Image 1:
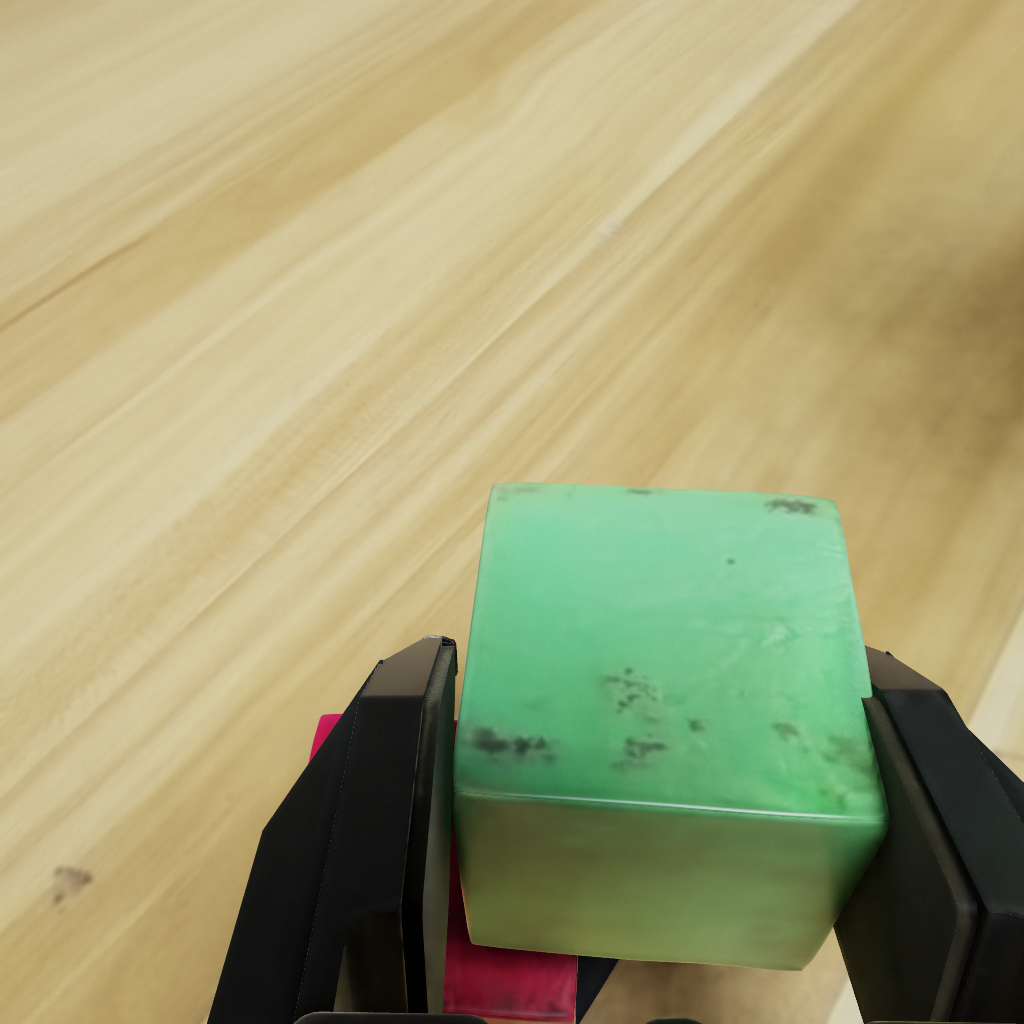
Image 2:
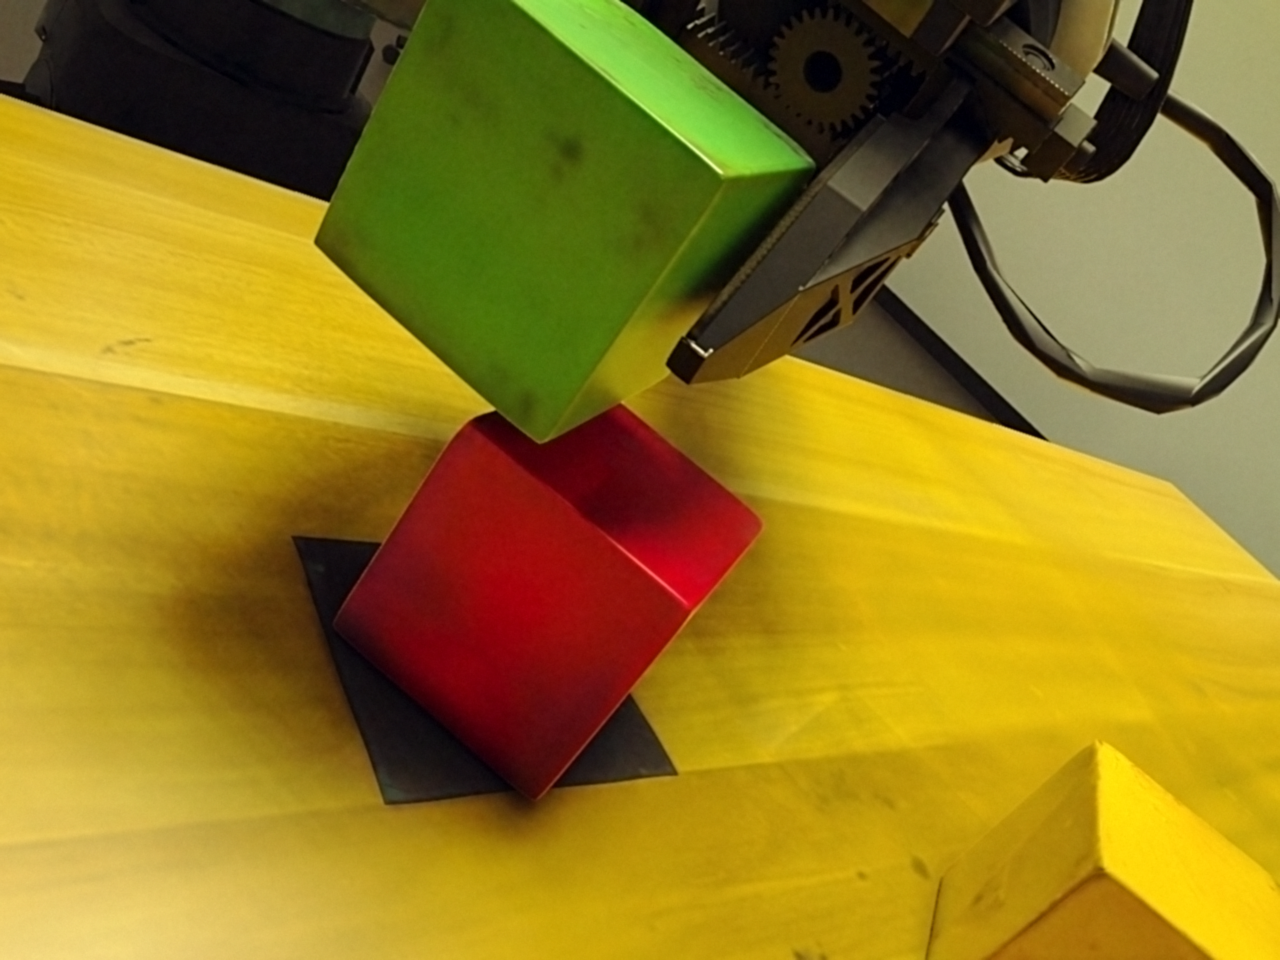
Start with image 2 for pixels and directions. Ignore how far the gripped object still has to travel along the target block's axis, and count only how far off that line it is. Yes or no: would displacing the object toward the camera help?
Yes

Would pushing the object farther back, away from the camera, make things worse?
Yes

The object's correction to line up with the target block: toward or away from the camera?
Toward

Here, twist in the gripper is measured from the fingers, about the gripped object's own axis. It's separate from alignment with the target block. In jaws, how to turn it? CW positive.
-3°

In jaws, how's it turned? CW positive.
+3°

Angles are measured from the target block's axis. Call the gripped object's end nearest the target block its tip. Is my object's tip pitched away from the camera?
Yes.

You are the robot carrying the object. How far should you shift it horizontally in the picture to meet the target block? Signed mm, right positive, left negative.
+26.8 mm
